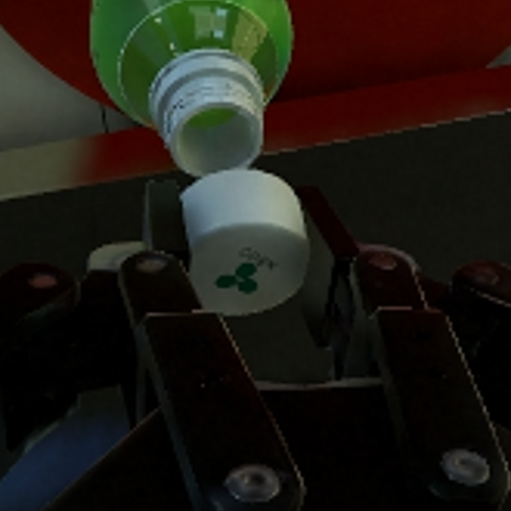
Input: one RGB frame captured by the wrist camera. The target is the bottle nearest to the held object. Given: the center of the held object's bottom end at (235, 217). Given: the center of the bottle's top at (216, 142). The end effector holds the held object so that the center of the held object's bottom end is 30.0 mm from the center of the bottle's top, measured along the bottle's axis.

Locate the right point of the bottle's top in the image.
(263, 131)

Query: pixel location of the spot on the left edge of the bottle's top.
(169, 153)

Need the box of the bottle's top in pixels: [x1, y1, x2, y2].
[169, 102, 263, 179]

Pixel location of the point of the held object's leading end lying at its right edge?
(299, 203)

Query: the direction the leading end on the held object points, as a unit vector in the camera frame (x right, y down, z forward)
[0.01, -0.62, 0.78]

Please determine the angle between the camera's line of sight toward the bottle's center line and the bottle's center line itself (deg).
36°

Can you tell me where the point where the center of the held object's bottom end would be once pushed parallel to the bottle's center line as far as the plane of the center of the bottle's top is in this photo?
(217, 141)

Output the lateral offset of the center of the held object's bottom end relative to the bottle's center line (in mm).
0.3 mm
